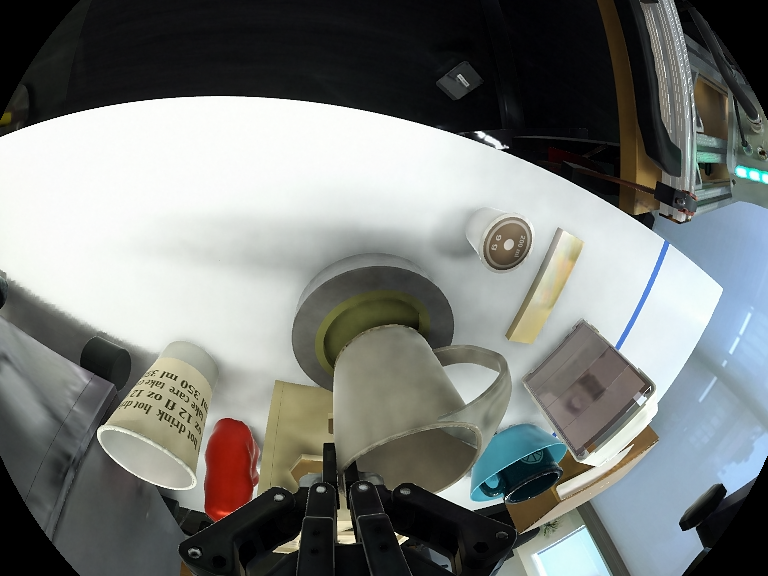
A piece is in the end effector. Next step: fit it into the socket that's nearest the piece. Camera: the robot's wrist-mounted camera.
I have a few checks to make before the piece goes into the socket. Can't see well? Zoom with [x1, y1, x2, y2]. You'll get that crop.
[250, 246, 580, 576]
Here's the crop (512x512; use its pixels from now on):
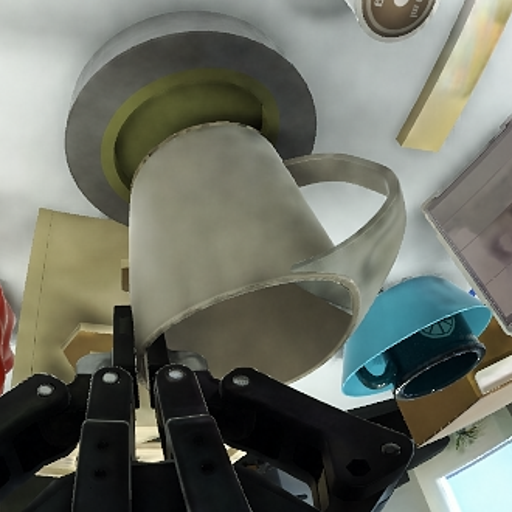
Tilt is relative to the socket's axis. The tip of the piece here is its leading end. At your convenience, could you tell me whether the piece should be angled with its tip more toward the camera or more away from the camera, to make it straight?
Toward
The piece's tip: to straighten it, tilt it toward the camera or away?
Toward, by 4°.
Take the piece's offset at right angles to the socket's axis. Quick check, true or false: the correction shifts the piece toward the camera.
True
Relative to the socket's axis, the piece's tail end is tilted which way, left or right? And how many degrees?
right, 1 degree
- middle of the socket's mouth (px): (194, 151)
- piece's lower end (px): (206, 187)
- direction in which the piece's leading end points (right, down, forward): [-0.17, -0.39, 0.90]
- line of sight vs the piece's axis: 40 degrees
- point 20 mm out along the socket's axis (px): (200, 176)
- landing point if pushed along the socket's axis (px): (204, 176)
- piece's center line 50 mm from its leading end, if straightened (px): (224, 260)
